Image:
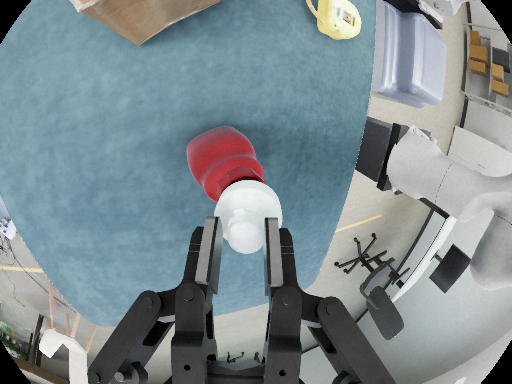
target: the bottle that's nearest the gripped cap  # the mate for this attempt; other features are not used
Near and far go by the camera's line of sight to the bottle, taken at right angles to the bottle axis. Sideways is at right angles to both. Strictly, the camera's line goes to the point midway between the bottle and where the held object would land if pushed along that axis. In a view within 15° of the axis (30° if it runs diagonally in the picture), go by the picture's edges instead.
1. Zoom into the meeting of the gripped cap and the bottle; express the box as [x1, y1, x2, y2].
[200, 150, 310, 260]
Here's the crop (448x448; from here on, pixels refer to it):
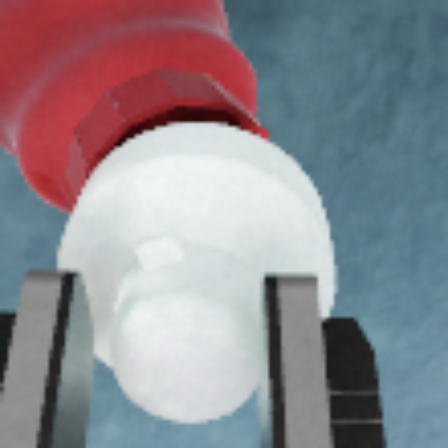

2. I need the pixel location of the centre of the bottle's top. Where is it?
(182, 193)

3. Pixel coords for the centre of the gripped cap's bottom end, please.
(199, 242)

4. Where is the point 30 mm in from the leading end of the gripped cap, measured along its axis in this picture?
(188, 346)

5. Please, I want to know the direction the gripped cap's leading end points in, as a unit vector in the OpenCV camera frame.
[0.02, -0.38, 0.92]

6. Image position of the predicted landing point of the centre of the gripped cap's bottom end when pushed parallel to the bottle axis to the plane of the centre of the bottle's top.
(178, 206)

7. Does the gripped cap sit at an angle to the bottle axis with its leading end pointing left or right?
Right

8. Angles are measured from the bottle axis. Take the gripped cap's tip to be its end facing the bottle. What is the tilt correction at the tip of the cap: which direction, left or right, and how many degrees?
Left, 15.9°

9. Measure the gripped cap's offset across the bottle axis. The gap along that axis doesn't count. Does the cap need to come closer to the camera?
Yes.

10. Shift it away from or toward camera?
Toward

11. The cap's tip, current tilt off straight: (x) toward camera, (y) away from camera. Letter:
y

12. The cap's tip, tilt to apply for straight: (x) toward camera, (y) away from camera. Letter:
x
